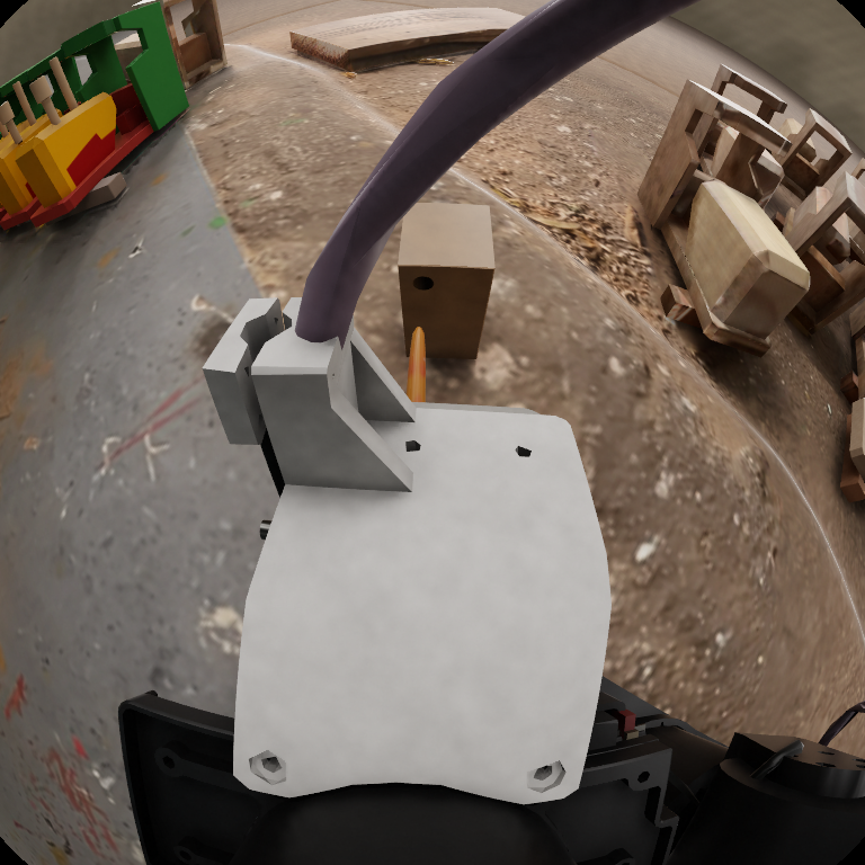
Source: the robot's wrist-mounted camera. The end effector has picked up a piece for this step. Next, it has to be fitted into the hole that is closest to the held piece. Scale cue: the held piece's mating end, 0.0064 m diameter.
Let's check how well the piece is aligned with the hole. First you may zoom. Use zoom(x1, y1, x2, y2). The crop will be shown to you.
zoom(340, 240, 530, 430)
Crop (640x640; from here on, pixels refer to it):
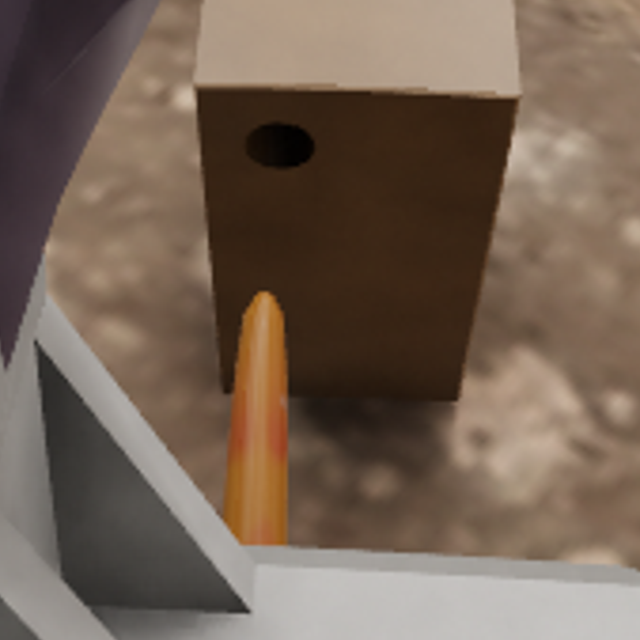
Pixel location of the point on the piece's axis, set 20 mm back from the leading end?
(257, 460)
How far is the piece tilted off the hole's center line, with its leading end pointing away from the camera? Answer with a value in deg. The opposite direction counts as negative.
-9
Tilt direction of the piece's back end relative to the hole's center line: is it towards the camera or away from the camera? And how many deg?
away, 9 degrees
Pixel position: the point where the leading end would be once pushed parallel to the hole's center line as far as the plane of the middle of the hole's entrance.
(272, 156)
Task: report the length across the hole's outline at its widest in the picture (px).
71 px
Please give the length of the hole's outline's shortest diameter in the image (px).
46 px
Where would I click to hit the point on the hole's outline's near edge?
(280, 123)
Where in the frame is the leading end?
(264, 296)
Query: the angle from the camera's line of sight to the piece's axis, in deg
64 degrees
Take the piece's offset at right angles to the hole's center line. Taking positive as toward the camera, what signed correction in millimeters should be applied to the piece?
+2 mm
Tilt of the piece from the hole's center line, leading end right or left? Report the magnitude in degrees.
0 degrees
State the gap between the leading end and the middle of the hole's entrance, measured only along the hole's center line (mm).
21 mm
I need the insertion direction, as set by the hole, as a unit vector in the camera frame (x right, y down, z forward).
[0.03, -0.94, 0.35]
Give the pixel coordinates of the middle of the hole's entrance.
(279, 146)
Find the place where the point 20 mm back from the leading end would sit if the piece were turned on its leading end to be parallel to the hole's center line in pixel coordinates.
(256, 449)
